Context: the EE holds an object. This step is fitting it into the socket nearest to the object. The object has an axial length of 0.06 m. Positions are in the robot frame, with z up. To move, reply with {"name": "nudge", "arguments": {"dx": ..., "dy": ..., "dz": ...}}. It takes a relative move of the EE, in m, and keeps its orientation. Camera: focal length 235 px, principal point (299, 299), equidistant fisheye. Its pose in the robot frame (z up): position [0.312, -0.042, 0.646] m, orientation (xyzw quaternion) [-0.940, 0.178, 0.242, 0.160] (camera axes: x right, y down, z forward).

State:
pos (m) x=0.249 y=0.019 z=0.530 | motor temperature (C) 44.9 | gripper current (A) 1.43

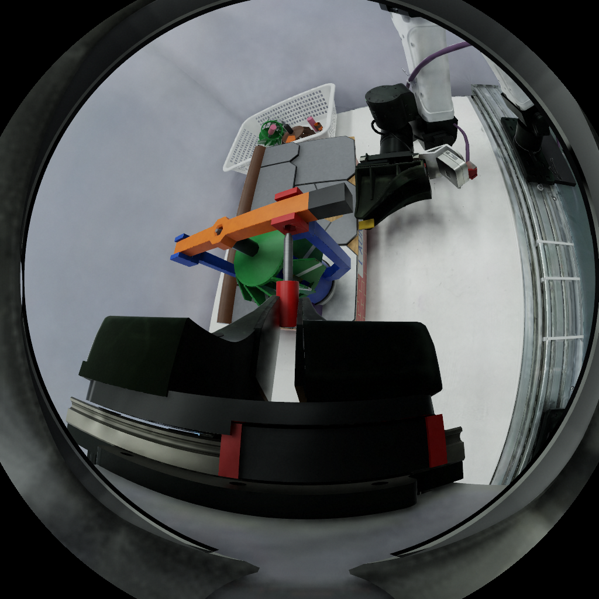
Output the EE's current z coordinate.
0.530 m
